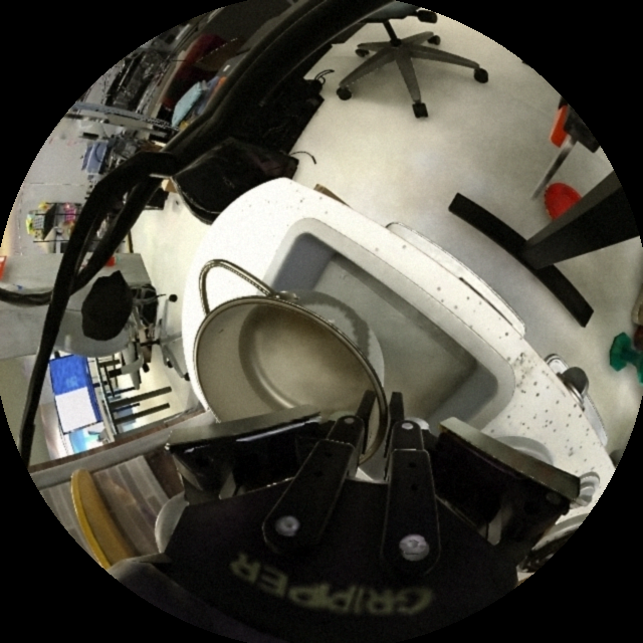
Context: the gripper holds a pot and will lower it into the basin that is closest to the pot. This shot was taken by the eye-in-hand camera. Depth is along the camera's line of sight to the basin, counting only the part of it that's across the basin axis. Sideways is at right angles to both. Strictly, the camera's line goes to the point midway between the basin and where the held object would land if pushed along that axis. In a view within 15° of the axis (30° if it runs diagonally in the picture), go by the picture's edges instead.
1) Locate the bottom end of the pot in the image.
(309, 360)
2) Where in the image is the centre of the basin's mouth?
(344, 367)
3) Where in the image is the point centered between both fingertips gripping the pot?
(382, 404)
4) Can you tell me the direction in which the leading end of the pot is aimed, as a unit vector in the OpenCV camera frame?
[0.32, -0.31, 0.90]
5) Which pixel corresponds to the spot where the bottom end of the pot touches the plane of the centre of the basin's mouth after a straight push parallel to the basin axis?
(328, 352)
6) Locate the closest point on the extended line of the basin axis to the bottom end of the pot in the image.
(327, 378)
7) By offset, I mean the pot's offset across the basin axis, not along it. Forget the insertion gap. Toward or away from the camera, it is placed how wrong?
Too far away from the camera
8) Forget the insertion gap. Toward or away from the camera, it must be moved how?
Toward the camera
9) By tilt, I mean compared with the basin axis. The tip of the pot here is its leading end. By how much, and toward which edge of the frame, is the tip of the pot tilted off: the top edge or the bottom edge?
16° toward the top edge
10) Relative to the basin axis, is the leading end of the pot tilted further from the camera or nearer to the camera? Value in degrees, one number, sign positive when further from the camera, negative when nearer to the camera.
3
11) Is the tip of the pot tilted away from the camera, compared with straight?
Yes
